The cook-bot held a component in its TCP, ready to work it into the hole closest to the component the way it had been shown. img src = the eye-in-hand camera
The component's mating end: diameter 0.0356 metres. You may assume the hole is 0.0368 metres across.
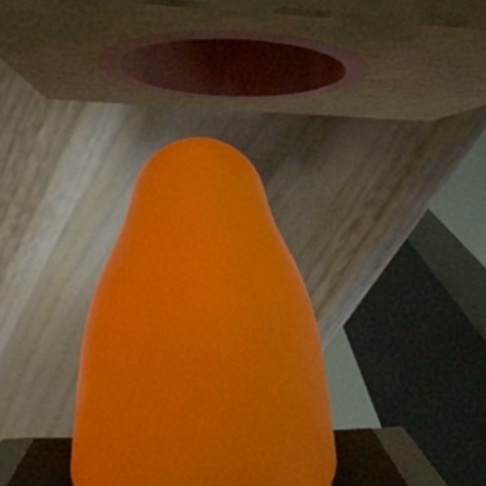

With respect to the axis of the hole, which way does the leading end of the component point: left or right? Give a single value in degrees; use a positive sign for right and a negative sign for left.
-4
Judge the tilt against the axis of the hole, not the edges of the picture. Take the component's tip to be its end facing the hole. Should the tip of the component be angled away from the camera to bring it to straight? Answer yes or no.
no
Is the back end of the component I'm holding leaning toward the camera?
Yes.
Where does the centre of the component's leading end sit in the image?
(197, 138)
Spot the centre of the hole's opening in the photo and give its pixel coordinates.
(231, 73)
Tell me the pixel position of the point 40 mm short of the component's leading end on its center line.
(203, 405)
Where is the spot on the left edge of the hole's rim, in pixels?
(119, 69)
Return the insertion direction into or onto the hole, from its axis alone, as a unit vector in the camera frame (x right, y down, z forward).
[0.04, -0.99, 0.09]
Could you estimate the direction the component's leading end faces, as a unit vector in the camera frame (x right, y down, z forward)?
[-0.03, -0.99, 0.16]
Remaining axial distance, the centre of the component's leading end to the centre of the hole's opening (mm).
11.2 mm
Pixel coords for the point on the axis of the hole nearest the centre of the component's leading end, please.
(228, 141)
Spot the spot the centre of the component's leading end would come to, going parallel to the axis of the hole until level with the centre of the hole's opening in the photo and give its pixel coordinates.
(200, 69)
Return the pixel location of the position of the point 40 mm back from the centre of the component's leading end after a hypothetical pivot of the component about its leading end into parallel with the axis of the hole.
(185, 398)
